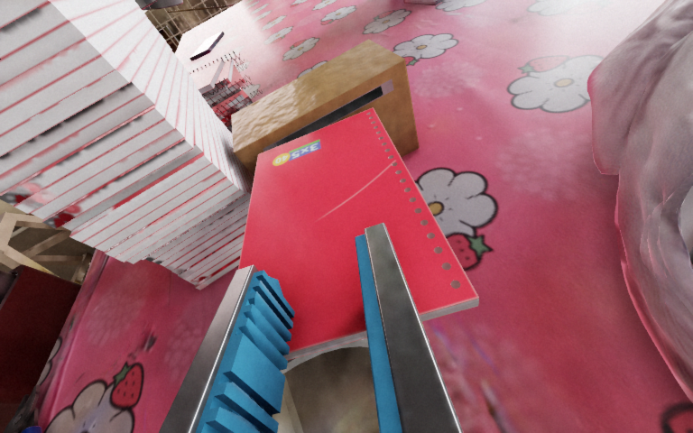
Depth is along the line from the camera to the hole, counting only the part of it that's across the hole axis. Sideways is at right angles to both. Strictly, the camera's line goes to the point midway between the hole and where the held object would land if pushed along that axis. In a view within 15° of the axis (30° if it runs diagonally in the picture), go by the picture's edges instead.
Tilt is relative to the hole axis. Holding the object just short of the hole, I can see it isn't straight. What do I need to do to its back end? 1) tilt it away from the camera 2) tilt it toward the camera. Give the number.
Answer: 1
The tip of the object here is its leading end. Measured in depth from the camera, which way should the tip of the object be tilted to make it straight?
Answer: Toward the camera
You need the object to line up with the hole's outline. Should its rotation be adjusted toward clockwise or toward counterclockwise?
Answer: It should be adjusted toward counterclockwise.
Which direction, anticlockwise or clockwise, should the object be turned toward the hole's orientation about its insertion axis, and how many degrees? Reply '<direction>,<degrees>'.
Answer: anticlockwise,2
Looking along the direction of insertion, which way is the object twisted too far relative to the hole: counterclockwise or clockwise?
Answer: clockwise
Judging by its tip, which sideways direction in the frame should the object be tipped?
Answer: Left
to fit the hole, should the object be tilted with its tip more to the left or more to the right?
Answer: left
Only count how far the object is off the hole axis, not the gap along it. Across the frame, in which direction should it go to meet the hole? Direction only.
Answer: right
